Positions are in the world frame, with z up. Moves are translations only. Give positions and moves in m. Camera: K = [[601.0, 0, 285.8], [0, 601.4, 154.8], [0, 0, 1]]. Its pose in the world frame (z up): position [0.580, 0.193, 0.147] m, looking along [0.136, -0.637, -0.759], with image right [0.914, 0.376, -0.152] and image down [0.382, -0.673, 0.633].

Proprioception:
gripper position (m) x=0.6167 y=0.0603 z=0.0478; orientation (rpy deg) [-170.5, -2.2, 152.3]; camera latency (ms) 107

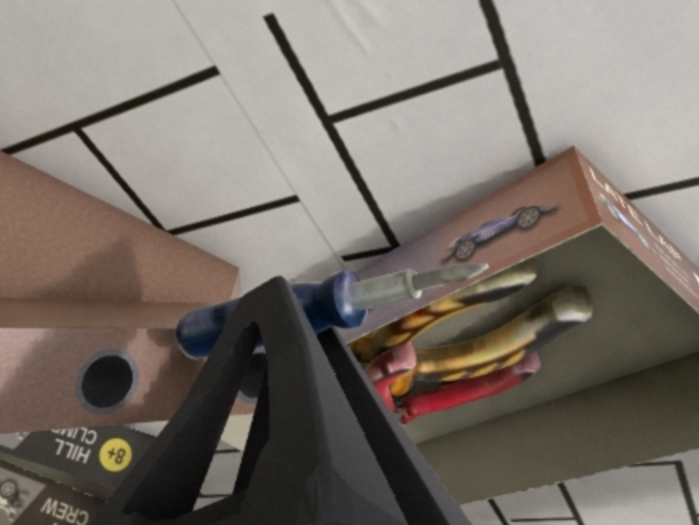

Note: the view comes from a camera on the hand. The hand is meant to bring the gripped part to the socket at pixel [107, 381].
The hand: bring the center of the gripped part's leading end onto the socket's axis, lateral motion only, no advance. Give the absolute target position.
x=0.6052 y=0.0518 z=0.0678

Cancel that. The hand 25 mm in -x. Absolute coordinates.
x=0.5917 y=0.0603 z=0.0478
